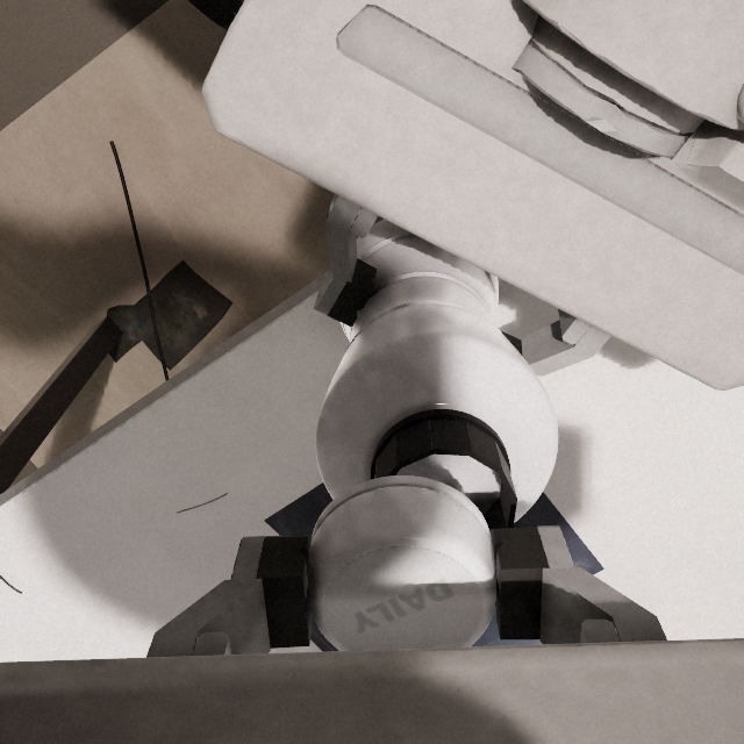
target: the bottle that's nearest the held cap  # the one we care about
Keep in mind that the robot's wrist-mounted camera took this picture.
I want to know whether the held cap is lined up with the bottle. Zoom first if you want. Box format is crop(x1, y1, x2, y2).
crop(210, 270, 650, 710)
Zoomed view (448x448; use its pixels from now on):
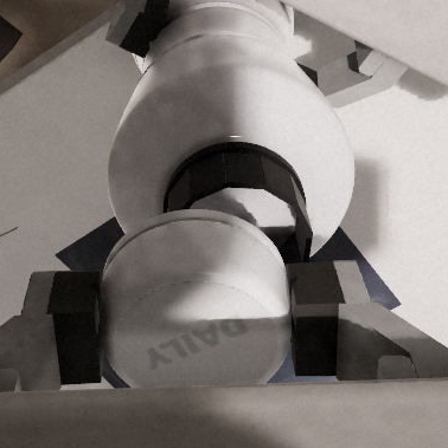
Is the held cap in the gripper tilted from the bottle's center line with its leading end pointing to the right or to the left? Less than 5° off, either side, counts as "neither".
neither
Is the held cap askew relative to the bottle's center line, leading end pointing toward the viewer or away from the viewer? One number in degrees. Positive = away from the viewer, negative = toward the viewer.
-4
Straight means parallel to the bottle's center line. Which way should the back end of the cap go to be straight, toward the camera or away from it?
Toward the camera, by 4°.
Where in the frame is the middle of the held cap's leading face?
(194, 283)
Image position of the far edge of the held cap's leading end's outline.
(201, 351)
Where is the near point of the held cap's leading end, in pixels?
(186, 207)
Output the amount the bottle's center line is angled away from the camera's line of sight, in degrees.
34
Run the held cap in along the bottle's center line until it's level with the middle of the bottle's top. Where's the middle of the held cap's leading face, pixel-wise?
(192, 246)
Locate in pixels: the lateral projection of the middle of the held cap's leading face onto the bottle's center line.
(243, 282)
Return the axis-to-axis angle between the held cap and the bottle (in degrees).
4
